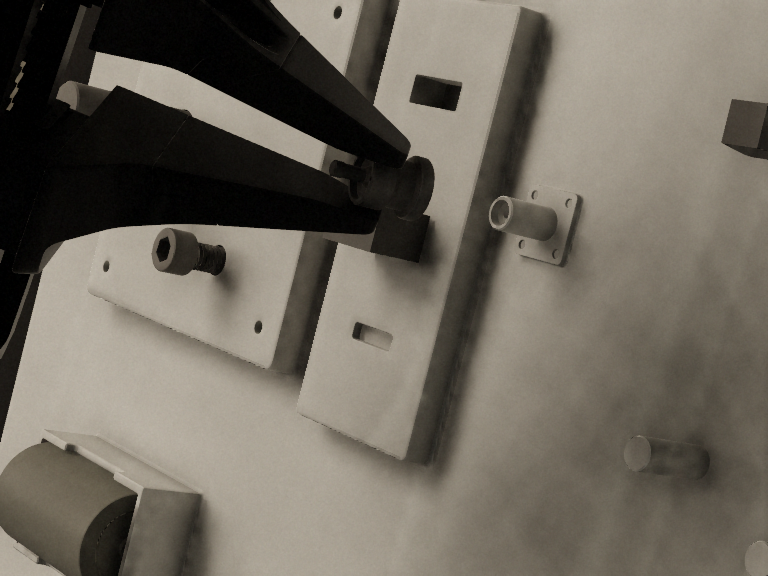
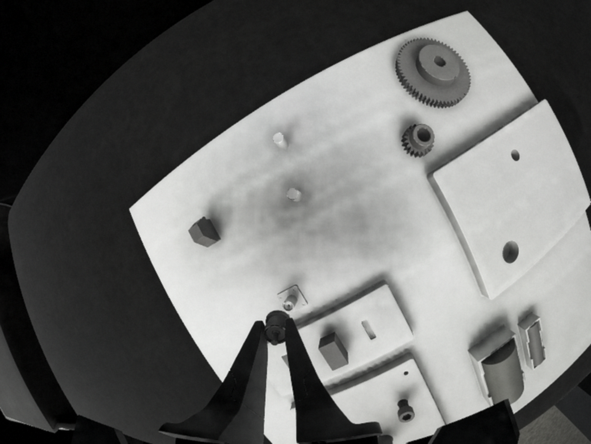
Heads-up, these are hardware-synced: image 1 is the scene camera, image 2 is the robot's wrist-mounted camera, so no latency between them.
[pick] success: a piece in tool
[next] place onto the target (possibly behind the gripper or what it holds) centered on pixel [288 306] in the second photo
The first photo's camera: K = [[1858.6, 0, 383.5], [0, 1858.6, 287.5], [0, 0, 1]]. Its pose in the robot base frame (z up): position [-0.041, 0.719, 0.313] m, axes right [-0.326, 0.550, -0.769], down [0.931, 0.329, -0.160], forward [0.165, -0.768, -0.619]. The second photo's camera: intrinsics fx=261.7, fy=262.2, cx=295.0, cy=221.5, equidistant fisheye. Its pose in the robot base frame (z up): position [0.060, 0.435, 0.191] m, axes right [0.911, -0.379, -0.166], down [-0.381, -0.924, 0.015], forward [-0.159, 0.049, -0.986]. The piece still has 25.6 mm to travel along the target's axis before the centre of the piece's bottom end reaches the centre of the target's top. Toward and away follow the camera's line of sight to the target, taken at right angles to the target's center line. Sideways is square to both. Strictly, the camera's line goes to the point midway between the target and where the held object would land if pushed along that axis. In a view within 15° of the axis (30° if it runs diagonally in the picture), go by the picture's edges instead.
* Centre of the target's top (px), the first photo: (499, 212)
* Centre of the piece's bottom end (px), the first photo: (419, 190)
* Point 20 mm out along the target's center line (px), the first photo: (436, 196)
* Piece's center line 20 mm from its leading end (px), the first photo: (340, 169)
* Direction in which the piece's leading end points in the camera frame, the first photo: [0.89, 0.20, 0.41]
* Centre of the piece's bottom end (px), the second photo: (278, 320)
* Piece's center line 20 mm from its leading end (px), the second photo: (274, 340)
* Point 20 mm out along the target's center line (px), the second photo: (281, 317)
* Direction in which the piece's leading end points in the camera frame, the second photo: [0.04, -0.22, 0.97]
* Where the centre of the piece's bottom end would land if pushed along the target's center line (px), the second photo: (286, 306)
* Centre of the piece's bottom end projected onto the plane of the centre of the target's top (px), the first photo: (502, 211)
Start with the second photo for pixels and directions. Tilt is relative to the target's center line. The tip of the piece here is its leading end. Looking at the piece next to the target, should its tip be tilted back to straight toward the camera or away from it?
Its tip should be tilted back away from the camera.
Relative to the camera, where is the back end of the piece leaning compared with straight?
Away from the camera
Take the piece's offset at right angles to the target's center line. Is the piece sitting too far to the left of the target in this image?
Yes
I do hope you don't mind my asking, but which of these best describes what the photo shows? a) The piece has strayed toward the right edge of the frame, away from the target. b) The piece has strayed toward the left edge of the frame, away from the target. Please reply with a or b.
b
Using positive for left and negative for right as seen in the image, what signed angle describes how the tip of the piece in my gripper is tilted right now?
12°
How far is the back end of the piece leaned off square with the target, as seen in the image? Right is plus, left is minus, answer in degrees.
12°
